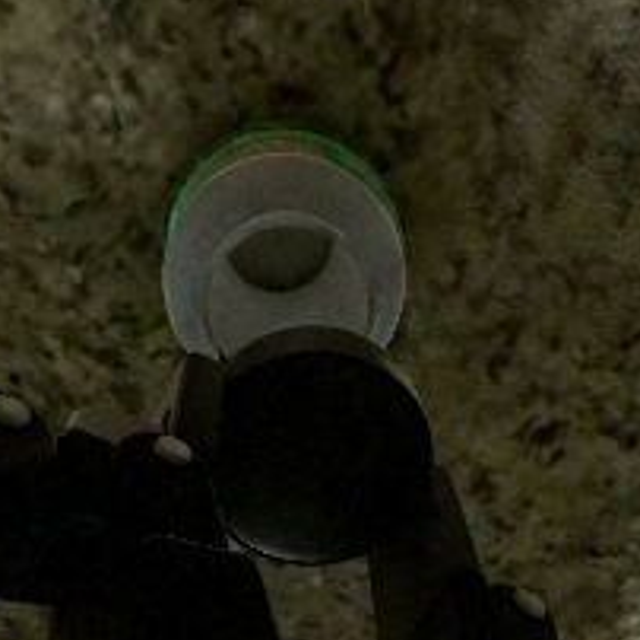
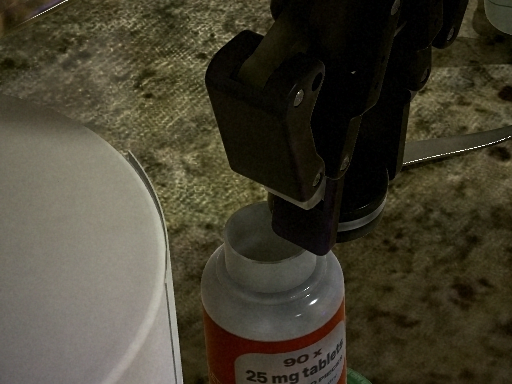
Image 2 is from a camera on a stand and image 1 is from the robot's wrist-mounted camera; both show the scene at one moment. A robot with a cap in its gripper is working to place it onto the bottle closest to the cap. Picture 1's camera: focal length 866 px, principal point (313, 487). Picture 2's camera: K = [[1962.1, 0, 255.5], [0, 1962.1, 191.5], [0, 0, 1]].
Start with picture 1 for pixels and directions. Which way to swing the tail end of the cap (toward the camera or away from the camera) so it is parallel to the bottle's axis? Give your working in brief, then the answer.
Leading end at (310, 431)
10 mm back along its center line: (313, 458)
If it were straight, that would be at (313, 451)
The difference has a component of 6.2 px away from the camera
At about 5.56 px/mm, that's 6.2 / 5.56 = 1.1 mm
Its tail end leans asin(1.1 / 10) = 6° that way, so its leading end points toward the camera
Final answer: Toward
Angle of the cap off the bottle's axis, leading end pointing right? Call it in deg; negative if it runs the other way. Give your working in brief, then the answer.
Leading end at (310, 431)
10 mm back along its center line: (313, 458)
If it were straight, that would be at (313, 451)
The difference has a component of 1.5 px left
At about 5.93 px/mm, that's 1.5 / 5.93 = 0.3 mm
Its tail end leans asin(0.3 / 10) = 2° that way, so its leading end points right
Final answer: 2
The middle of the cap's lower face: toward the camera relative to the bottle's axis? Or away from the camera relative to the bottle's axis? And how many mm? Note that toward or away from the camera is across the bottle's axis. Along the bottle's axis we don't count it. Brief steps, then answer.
Picture 1: leading end at (310, 431), bottle at (288, 309)
Picture 2: leading end at (325, 202), bottle at (269, 231)
Let g be the gap along the axis, d the offset away from picture 1's camera, and s the offset to the right in picture 1
s ≈ 0.9 mm
In picture 1 it looks 21.7 mm out along the axis: 0.2 g + 0.98 d - 0.01 s = 21.7
In picture 2 it looks 8.7 mm out along the axis: 0.72 g + 0.69 s = 8.7
Solving: g = 11.2 mm, d = 19.9 mm
Final answer: Away, 19.9 mm
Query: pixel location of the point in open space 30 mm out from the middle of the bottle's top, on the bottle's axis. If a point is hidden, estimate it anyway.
(294, 350)
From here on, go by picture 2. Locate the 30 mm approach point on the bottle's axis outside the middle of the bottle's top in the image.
(265, 166)
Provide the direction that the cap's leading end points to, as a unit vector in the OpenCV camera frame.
[-0.06, 0.72, 0.69]
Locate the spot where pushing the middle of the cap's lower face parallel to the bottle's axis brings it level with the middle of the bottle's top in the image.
(326, 226)
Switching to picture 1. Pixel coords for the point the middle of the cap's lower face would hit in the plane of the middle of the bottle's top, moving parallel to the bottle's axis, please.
(308, 412)
